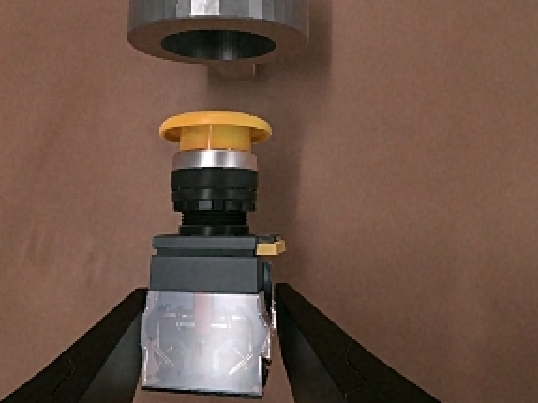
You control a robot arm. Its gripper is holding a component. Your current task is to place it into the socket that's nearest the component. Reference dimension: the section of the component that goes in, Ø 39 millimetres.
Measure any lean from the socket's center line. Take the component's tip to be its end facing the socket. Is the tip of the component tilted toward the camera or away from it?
away
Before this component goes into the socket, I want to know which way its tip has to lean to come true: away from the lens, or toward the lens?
Toward the lens
